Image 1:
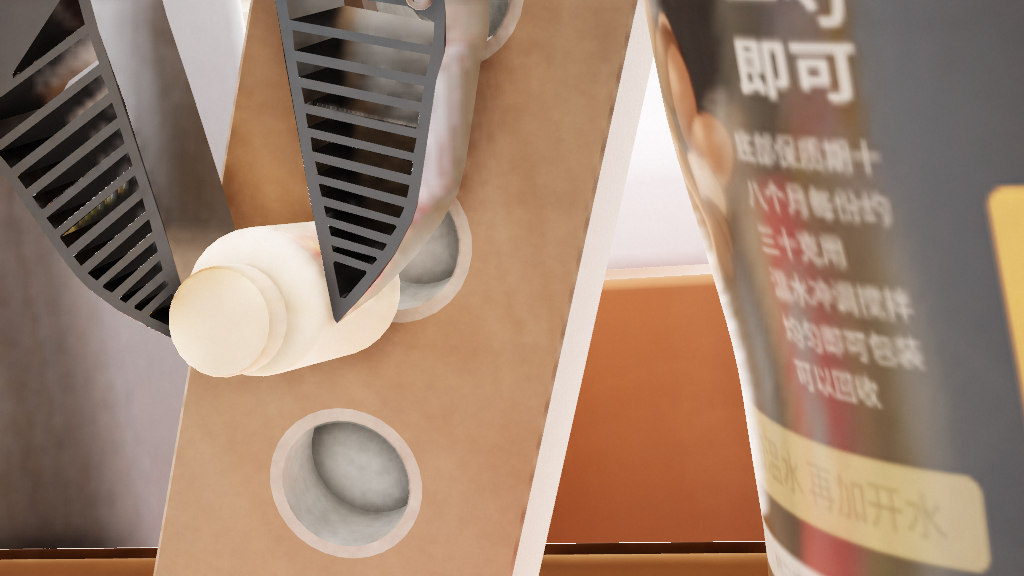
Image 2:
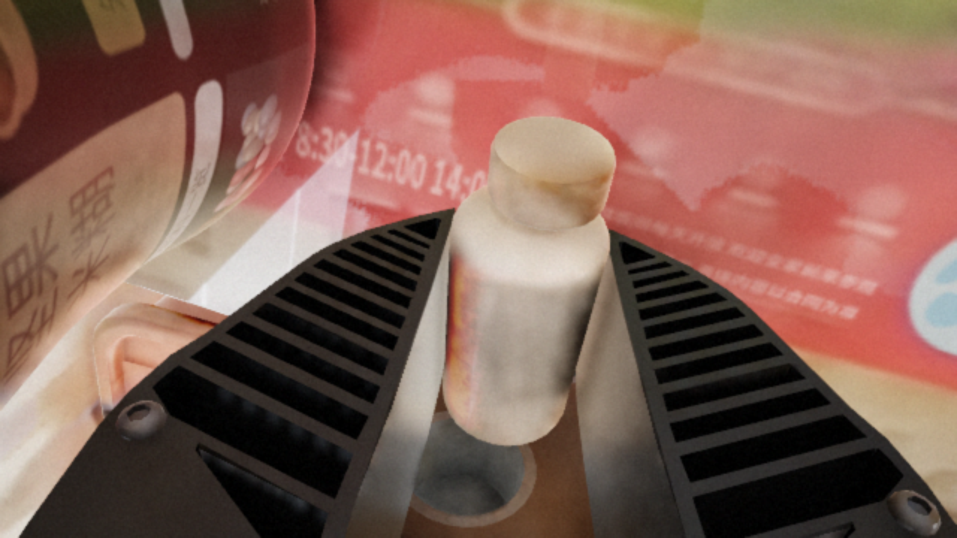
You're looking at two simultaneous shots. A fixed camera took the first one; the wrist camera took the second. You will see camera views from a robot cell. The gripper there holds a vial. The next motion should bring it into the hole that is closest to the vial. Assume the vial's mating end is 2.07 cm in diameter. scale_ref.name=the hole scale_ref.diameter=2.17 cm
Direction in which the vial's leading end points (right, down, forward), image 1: [0.25, -0.06, 0.97]
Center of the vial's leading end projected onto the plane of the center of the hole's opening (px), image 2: [493, 456]
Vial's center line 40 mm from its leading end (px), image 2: [535, 208]
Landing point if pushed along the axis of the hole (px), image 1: [365, 263]
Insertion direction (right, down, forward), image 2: [-0.10, 0.84, 0.53]

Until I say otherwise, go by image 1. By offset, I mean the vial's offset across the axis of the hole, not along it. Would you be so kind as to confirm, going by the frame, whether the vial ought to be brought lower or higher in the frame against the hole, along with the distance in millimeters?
Higher, 4 mm

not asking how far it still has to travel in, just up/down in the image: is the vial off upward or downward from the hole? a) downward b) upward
a

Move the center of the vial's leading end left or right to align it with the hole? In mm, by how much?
Right, 4 mm

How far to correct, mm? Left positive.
-4 mm
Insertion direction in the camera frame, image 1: [0.22, -0.25, 0.94]
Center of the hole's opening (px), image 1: [392, 242]
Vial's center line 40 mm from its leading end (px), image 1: [246, 306]
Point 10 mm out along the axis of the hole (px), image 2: [469, 422]
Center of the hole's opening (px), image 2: [464, 462]

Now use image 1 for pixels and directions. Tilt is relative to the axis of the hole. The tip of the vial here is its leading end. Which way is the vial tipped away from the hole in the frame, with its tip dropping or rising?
dropping

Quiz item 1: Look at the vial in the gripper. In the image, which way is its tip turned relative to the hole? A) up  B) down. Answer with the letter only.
B
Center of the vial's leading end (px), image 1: [338, 287]

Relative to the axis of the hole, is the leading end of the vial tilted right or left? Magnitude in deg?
Right, 2°
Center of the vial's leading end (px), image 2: [503, 396]
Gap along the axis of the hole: 15 mm

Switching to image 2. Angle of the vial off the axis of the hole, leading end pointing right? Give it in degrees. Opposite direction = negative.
0
